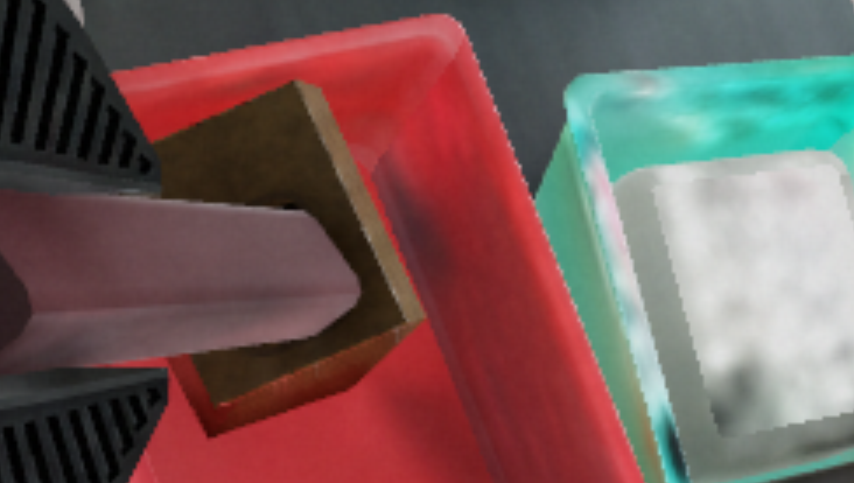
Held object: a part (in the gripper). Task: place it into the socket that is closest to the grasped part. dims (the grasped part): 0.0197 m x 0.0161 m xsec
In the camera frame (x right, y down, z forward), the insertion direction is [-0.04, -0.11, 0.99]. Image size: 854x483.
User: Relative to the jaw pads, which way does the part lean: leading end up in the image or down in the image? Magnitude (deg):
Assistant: 0°
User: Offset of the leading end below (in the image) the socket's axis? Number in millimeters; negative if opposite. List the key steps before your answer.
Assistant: Leading end at (301, 275), socket at (272, 274)
Gap along the axis ≈ 2.7 mm
Pushed straight in, it lands at (304, 274)
Its miss has a component of 0.4 px down in the image
Scale that way ≈ 5.65 px/mm
Offset = 0.4 / 5.65 = 0.1 mm
Answer: 0.1
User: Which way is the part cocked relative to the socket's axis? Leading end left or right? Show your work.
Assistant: Leading end at (301, 275)
50 mm back along its center line: (179, 278)
If it were straight, that would be at (216, 281)
The difference has a component of 38.1 px left
At about 6.95 px/mm, that's 38.1 / 6.95 = 5.5 mm
Its tail end leans asin(5.5 / 50) = 6° that way, so its leading end points right
Answer: Right
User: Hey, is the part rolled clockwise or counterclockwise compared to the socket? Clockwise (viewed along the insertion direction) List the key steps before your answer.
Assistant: Across its leading end, its midline runs from (268, 229) to (333, 321)
Matched to the socket, that would run from (277, 223) to (324, 326)
So it's rolled about 12° counterclockwise
Answer: Counterclockwise
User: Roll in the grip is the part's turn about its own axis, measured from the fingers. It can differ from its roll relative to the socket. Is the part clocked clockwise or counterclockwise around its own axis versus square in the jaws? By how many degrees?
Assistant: Counterclockwise, 35°
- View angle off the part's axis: 20°
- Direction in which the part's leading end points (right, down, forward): [0.07, -0.10, 0.99]
